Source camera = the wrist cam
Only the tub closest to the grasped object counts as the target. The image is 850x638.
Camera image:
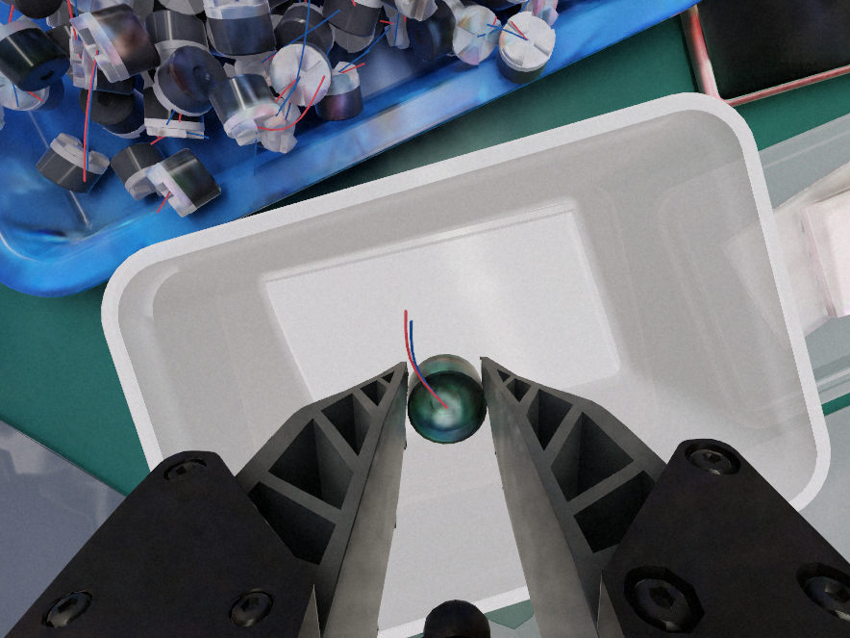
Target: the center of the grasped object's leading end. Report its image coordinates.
(444, 387)

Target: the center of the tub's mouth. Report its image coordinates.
(475, 378)

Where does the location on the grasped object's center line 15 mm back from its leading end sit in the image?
(448, 416)

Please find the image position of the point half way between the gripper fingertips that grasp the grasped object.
(445, 388)

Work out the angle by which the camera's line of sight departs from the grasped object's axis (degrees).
26.4°

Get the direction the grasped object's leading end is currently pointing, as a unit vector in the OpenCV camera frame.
[-0.04, -0.21, 0.98]

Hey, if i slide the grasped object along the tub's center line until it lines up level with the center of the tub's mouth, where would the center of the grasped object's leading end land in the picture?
(443, 376)

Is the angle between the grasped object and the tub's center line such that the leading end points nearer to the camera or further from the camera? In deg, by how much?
Nearer, 9.0°

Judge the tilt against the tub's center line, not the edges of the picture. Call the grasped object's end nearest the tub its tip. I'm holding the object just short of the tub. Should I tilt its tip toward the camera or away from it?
Away from the camera.

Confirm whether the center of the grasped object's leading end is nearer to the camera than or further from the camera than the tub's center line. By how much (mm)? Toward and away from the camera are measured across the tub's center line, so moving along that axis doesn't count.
Nearer, 3.1 mm

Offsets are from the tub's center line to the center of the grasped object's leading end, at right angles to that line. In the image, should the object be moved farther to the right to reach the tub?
Yes

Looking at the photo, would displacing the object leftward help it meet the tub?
No
